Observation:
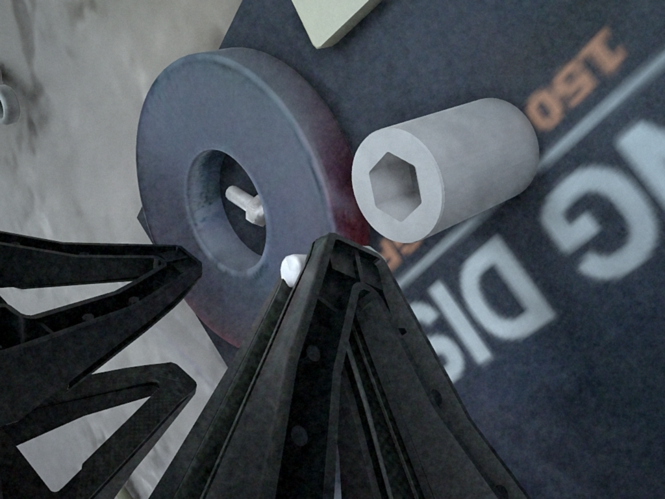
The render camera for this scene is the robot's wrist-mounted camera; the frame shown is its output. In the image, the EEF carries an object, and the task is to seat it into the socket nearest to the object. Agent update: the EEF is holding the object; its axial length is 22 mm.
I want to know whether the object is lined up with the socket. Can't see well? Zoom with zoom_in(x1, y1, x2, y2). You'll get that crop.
zoom_in(190, 70, 530, 410)
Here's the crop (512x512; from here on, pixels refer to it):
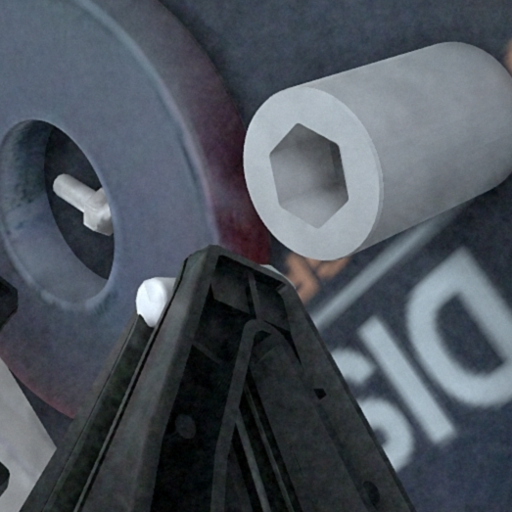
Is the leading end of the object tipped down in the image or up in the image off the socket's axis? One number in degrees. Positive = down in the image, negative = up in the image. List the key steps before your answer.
Leading end at (274, 302)
20 mm back along its center line: (159, 303)
If it were straight, that would be at (165, 355)
The difference has a component of 50.2 px up in the image
At about 8.3 px/mm, that's 50.2 / 8.3 = 6.0 mm
Its back end leans asin(6.0 / 20) = 17° that way, so its leading end points down in the image
So: 17
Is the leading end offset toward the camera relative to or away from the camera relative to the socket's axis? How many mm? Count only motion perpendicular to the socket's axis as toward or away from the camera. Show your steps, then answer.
Leading end at (274, 302), socket at (308, 176)
Gap along the axis ≈ 10.7 mm
Pushed straight in, it lands at (326, 278)
Its miss has a component of 23.7 px away from the camera
Scale that way ≈ 5.34 px/mm
Offset = 23.7 / 5.34 = 4.4 mm
So: Away, 4.4 mm
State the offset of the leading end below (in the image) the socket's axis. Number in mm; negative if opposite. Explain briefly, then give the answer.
Leading end at (274, 302), socket at (308, 176)
Gap along the axis ≈ 10.7 mm
Pushed straight in, it lands at (326, 278)
Its miss has a component of 100.4 px down in the image
Scale that way ≈ 7.31 px/mm
Offset = 100.4 / 7.31 = 13.7 mm
So: 13.7
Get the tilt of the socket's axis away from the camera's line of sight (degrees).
43°
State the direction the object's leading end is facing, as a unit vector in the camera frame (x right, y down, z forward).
[0.73, 0.01, 0.68]
